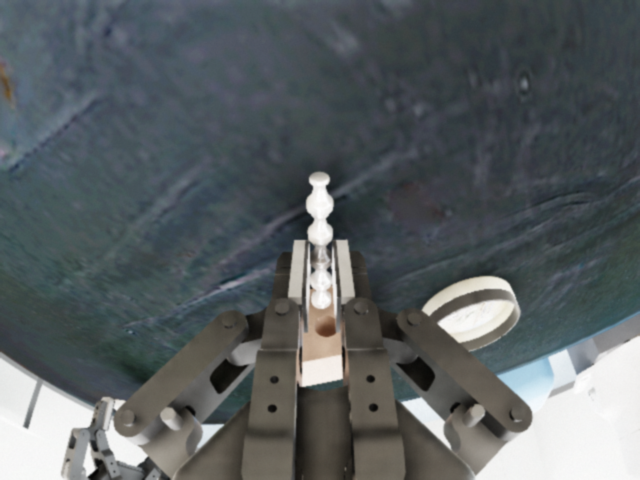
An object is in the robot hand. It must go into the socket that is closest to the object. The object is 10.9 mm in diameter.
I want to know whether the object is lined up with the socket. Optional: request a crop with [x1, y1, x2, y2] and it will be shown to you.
[240, 230, 370, 360]
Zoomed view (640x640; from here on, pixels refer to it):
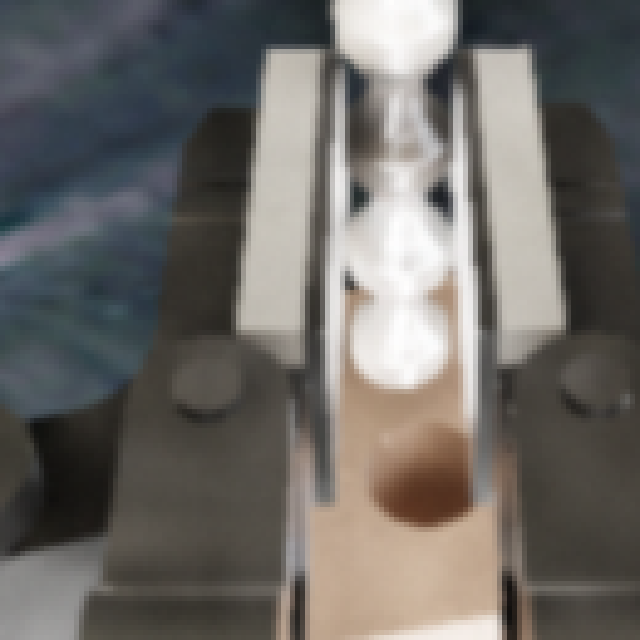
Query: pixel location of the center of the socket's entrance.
(425, 473)
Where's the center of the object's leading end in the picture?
(400, 349)
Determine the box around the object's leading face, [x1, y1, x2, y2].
[352, 311, 448, 389]
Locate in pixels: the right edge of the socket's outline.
(487, 474)
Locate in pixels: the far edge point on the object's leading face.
(401, 311)
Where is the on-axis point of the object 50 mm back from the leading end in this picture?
(395, 23)
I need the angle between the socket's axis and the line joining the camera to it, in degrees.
31°
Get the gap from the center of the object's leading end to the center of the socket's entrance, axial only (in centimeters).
0.51 cm
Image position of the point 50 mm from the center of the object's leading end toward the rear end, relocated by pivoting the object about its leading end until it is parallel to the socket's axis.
(404, 25)
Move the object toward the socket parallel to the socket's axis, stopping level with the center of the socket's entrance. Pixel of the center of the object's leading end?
(400, 375)
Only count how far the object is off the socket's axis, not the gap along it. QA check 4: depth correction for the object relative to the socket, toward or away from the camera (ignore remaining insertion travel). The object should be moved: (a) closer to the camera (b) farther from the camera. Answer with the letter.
a
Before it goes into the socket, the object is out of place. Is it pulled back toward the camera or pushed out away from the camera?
Pushed out
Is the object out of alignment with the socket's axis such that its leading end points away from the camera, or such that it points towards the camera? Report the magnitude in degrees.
0°
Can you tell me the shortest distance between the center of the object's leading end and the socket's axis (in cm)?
1.36 cm
